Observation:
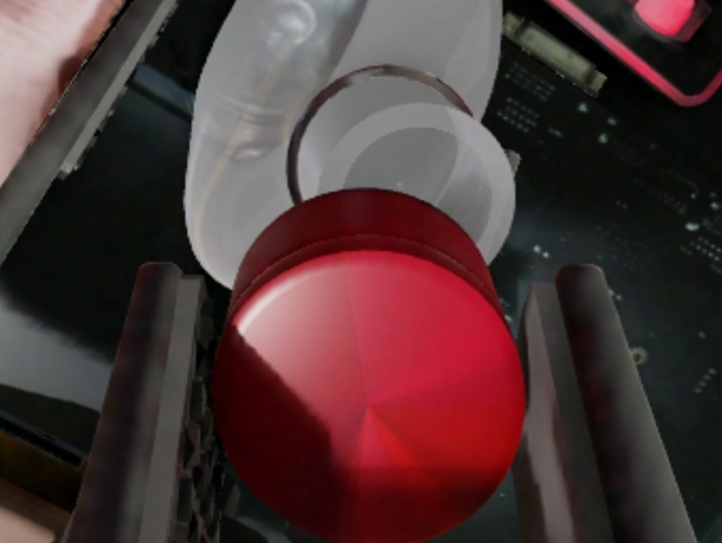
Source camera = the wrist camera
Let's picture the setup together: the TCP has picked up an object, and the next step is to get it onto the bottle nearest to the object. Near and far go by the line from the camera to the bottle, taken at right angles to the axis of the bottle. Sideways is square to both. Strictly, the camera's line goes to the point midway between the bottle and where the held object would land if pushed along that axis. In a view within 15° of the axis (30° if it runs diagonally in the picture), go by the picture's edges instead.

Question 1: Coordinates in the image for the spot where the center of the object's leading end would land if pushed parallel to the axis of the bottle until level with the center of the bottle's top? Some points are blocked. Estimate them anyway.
(351, 287)
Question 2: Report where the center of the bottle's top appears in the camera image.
(416, 202)
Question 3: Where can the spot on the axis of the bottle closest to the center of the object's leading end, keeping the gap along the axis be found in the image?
(435, 226)
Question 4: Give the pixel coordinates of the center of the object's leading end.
(364, 317)
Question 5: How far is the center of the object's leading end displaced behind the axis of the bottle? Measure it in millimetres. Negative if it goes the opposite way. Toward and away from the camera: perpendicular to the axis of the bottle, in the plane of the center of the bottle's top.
+5.1
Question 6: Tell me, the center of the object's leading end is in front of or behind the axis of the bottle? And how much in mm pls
behind, 5.1 mm
